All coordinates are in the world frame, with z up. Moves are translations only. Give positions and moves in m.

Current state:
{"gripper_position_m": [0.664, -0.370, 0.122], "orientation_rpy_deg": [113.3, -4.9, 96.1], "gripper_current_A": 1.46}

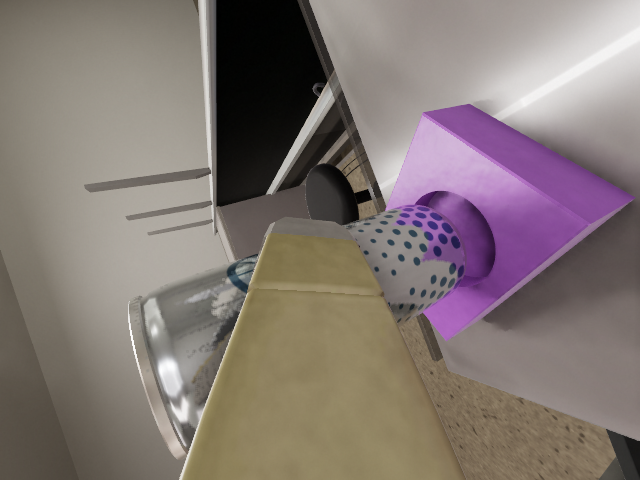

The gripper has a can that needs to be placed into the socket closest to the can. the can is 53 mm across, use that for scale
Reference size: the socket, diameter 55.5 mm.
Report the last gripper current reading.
1.46 A
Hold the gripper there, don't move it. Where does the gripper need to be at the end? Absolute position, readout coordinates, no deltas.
[0.664, -0.370, 0.122]
